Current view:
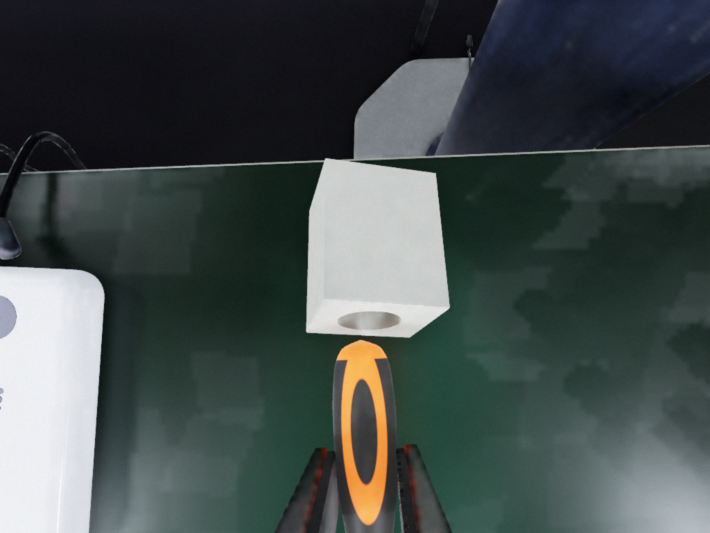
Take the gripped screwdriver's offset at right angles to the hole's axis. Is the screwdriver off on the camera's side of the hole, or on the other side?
the other side
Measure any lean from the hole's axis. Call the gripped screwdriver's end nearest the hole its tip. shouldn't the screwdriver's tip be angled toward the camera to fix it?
no
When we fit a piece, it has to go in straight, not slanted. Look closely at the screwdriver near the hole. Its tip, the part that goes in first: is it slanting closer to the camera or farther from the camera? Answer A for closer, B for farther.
A
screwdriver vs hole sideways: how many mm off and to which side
3 mm, left
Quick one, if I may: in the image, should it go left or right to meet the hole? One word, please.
right
